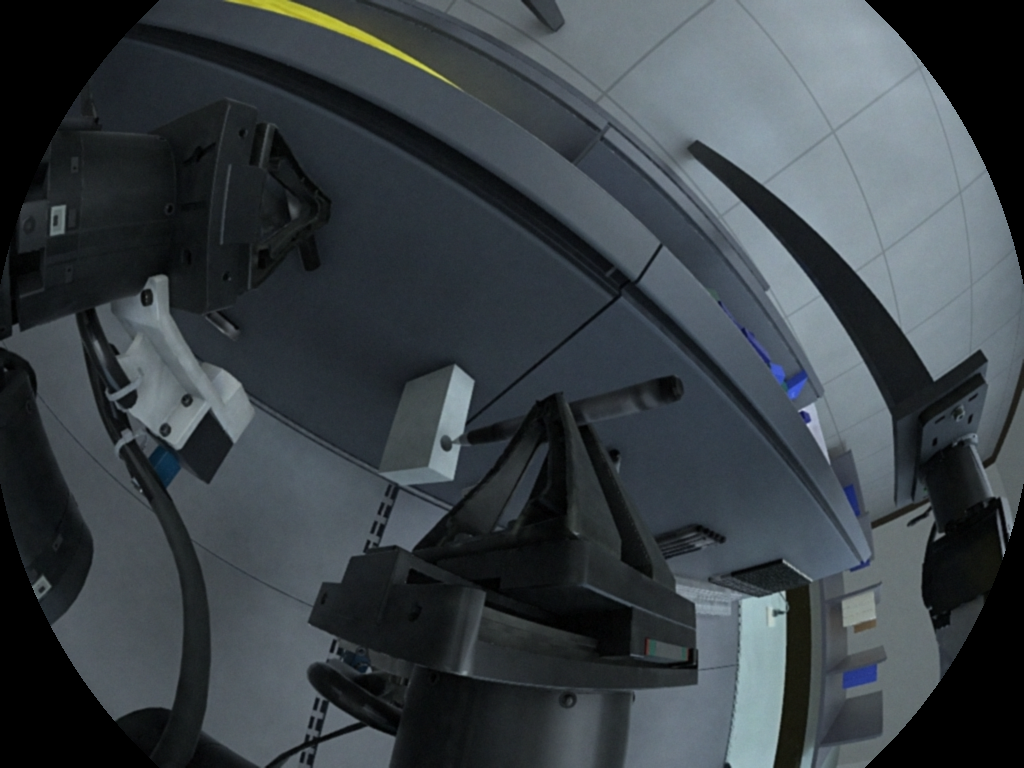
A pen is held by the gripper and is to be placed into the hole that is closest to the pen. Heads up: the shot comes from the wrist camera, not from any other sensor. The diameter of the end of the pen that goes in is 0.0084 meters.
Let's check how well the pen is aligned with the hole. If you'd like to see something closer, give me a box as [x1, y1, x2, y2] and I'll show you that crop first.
[420, 400, 520, 500]
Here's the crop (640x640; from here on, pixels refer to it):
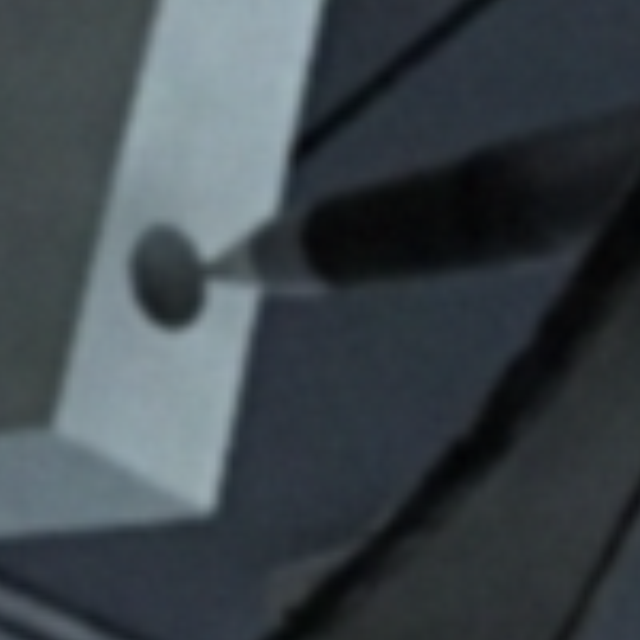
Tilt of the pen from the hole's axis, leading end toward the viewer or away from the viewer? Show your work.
If it were straight, the pen would be seen about 47° from end-on
It's seen about 31° from end-on
Its rear end leans 47 - 31 = 16° toward the viewer, so its leading end points away from the viewer
Final answer: away
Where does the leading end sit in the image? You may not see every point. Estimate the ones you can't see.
[193, 274]
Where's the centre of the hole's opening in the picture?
[169, 277]
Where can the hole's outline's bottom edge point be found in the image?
[180, 330]
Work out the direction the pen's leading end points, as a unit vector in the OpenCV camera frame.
[-0.65, 0.24, 0.72]
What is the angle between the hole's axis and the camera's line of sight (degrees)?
46°
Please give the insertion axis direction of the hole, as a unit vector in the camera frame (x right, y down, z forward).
[-0.82, 0.24, 0.52]
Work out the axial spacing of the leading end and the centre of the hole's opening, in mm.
2.7 mm
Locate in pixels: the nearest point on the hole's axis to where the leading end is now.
[190, 273]
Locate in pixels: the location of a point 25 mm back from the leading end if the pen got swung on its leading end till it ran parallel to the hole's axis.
[406, 231]
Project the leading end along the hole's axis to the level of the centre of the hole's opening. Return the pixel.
[172, 279]
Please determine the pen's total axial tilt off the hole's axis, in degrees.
15°
